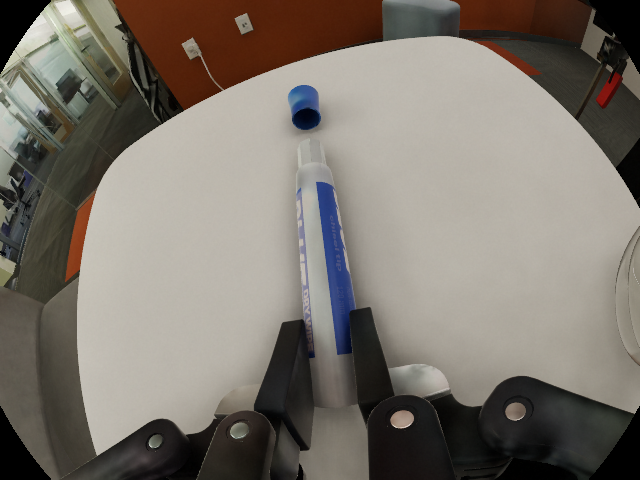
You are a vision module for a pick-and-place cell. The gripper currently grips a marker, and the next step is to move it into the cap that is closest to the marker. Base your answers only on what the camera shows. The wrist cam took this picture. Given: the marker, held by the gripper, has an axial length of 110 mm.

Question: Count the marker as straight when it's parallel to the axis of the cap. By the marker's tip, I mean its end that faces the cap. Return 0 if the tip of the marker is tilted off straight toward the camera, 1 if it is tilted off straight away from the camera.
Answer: 1
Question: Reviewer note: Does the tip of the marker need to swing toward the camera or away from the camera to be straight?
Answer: The tip needs to swing 2° toward the camera.
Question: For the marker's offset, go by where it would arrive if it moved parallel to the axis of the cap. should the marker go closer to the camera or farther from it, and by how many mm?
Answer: closer to the camera, 4.0 mm
